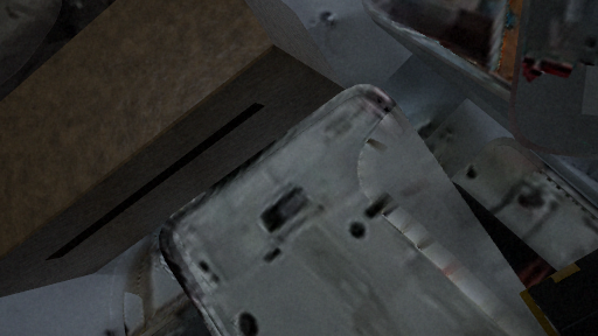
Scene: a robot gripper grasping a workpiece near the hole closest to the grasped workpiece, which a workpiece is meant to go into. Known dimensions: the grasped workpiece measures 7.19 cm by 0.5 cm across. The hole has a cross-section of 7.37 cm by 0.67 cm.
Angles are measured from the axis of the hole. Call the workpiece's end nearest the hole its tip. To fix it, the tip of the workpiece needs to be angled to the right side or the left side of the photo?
It needs to be angled to the right side.
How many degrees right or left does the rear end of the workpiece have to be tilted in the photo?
2° left.
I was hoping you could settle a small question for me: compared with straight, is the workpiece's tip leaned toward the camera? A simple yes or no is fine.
Yes
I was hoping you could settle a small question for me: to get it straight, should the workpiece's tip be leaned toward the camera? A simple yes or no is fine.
No
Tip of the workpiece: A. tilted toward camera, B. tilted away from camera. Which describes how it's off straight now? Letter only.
A
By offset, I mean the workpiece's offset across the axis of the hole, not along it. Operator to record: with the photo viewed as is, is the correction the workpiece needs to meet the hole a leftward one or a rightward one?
Leftward
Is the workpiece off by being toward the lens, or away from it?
Toward the lens, 6.9 mm.
